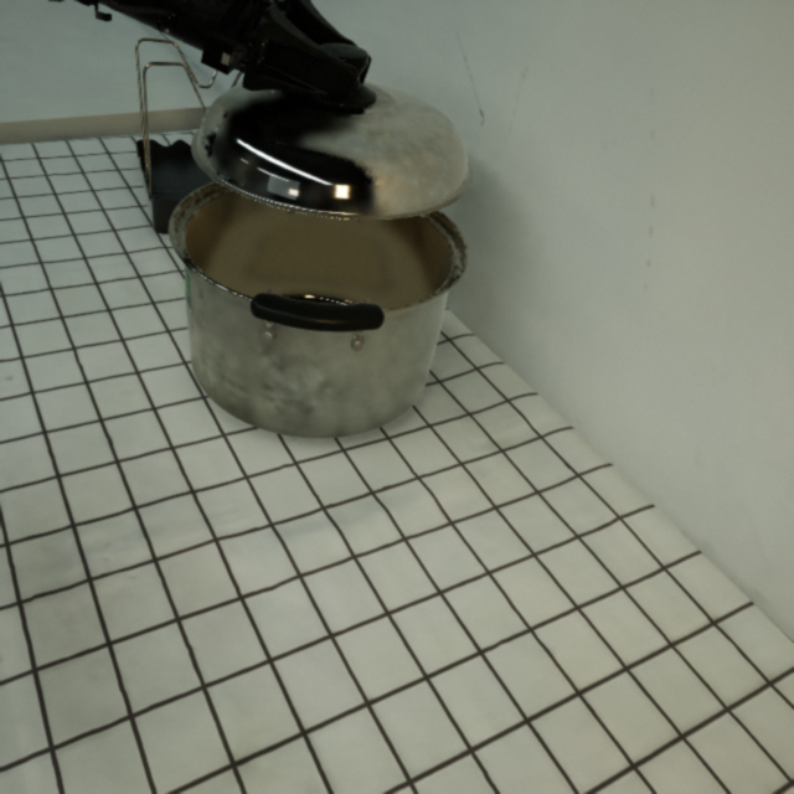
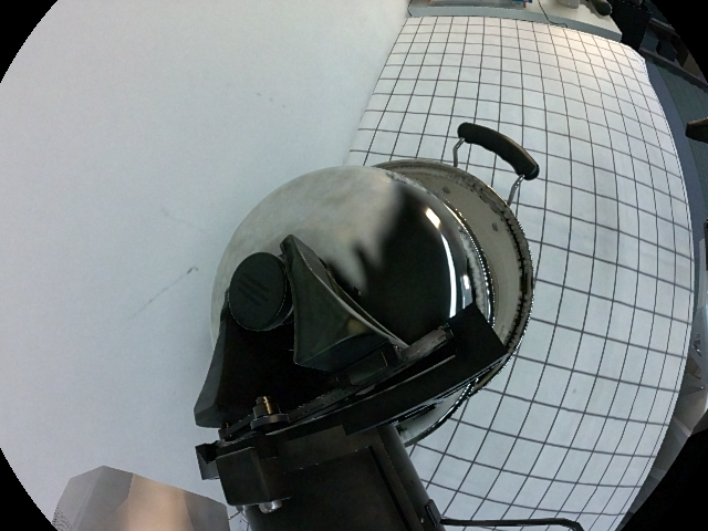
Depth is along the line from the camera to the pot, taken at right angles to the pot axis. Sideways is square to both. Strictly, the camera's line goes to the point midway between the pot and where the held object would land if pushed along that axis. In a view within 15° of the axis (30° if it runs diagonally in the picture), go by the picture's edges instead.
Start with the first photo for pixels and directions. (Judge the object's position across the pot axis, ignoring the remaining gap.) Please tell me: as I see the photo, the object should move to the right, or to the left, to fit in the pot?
To the left
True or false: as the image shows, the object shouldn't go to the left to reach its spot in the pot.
False
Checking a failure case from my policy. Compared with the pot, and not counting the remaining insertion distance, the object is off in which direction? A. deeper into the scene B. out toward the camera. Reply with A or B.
A
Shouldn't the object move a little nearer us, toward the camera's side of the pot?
Yes
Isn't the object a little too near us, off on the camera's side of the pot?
No
